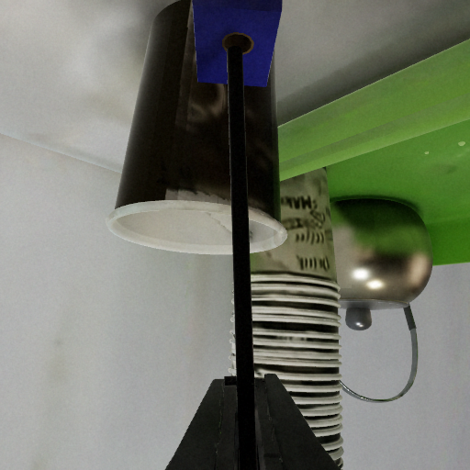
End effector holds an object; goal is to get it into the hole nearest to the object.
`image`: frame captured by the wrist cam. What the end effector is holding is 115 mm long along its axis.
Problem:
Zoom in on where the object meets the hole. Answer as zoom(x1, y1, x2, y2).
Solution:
zoom(130, 0, 320, 190)
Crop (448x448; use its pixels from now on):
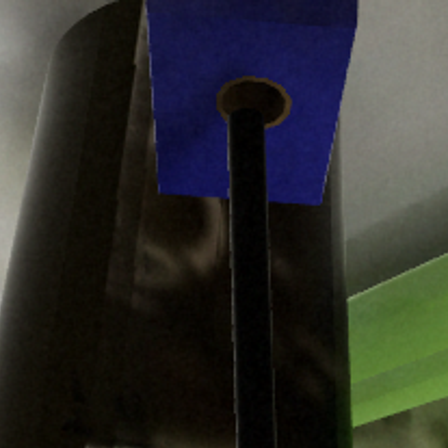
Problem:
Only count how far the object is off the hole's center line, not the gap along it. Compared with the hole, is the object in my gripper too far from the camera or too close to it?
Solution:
It's too close to the camera.
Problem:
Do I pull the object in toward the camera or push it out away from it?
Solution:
Push it out away from the camera, 5.9 mm.
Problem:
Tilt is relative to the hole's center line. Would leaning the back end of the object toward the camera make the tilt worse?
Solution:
No
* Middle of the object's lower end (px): (245, 119)
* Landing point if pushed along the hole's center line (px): (248, 67)
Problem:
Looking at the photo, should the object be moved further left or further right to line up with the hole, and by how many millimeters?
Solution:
Further right, 0.8 mm
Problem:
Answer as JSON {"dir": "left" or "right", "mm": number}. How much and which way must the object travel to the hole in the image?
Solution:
{"dir": "right", "mm": 0.8}
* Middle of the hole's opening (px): (253, 104)
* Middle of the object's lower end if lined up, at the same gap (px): (250, 154)
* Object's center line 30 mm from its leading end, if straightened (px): (230, 366)
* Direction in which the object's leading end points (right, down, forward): [-0.03, -0.99, 0.15]
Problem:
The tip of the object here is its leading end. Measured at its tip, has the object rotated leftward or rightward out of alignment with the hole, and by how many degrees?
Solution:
Leftward, 5°
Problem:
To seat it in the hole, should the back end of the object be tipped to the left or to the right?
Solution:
left
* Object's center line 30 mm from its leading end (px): (254, 377)
